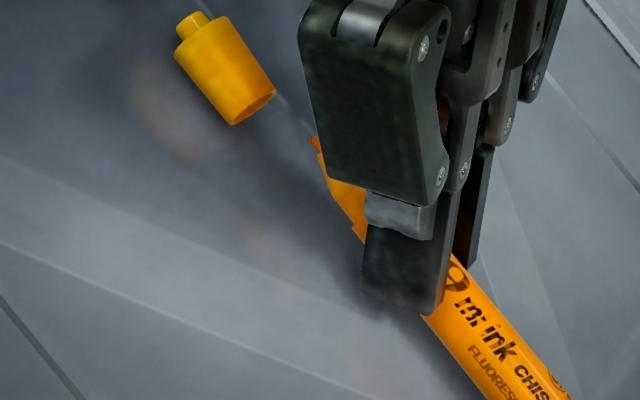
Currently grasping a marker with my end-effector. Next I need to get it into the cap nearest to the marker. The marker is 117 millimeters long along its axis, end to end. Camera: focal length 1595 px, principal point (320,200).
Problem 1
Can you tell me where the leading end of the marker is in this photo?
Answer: (313,134)
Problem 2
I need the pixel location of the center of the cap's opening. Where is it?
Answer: (253,107)
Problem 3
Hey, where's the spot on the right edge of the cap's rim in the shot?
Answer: (273,92)
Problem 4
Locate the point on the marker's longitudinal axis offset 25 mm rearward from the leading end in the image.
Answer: (371,206)
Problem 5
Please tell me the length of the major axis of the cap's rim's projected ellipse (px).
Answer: 50 px
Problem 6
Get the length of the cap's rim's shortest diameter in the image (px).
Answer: 8 px
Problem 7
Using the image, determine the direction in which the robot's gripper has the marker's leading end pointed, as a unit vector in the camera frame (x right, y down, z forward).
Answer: [-0.63, -0.78, -0.04]
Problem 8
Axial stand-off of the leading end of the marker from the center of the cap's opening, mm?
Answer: 16.0 mm
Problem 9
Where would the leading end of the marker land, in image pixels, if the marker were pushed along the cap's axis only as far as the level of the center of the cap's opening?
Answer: (278,88)
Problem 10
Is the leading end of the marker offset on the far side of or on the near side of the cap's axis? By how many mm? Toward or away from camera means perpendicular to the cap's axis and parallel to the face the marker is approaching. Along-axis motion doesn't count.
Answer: Near side, 1.5 mm
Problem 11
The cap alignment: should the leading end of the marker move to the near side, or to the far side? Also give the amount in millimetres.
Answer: Far side, 1.5 mm
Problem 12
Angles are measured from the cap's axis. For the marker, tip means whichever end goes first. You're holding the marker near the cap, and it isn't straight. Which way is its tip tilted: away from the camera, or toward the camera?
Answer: toward
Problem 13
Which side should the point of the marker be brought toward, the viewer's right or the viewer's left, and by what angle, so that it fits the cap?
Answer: The viewer's right, 2°
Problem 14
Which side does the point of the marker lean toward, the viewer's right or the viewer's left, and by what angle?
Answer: The viewer's left, 2°
